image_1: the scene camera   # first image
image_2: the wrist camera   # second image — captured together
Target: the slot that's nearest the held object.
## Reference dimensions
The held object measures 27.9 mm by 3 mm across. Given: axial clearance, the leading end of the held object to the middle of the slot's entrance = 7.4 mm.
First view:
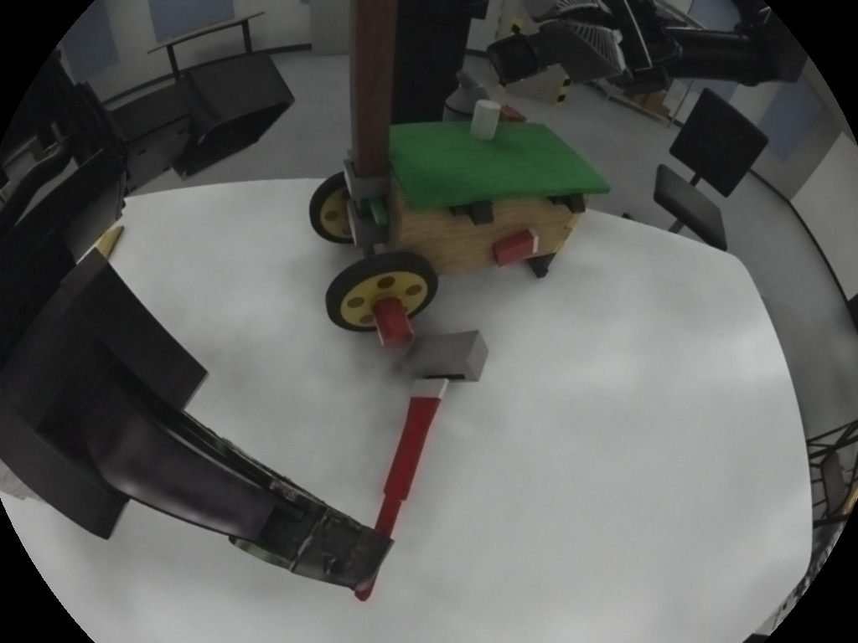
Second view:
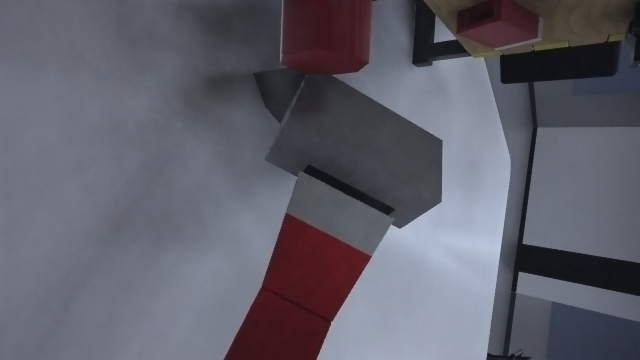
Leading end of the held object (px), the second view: [346, 196]
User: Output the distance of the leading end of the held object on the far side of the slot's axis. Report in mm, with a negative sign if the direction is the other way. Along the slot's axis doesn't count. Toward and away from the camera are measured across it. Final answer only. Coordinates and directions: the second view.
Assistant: -7.0
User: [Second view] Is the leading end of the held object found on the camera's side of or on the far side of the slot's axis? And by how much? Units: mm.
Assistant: Camera's side, 7.0 mm
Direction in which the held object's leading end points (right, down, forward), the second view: [0.42, -0.81, 0.41]
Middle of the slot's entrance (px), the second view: [349, 191]
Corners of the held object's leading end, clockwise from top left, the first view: [414, 379], [446, 378], [449, 380], [417, 381]
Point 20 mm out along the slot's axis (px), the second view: [335, 250]
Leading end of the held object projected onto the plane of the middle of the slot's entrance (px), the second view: [351, 175]
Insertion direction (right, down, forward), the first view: [0.35, -0.64, 0.68]
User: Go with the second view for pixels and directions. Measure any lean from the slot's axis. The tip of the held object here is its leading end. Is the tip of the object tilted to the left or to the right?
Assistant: The tip is tilted to the right.
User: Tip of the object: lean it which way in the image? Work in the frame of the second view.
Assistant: Left
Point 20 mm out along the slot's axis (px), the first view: [432, 402]
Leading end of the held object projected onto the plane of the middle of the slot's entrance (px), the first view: [435, 370]
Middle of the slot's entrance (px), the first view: [443, 377]
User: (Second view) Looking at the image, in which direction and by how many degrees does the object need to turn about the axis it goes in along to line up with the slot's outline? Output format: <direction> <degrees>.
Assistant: clockwise 10
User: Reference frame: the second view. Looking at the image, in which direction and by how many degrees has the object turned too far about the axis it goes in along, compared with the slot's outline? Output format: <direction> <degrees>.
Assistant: counterclockwise 10
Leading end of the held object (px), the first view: [431, 379]
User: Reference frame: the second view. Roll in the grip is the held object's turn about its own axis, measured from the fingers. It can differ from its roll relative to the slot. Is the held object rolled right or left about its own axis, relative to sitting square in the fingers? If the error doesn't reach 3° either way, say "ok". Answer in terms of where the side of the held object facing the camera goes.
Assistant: Left
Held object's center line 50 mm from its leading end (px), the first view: [406, 458]
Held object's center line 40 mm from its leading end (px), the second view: [275, 348]
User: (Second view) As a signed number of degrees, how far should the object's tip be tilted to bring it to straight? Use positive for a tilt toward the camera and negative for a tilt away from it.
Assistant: -14°
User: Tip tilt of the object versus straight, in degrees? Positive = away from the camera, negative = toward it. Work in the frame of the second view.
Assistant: -14°
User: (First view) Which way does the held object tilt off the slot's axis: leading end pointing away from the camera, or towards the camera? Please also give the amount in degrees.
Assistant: Towards, 16°
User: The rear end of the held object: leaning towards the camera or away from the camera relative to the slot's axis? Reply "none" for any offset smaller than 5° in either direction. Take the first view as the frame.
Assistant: Away
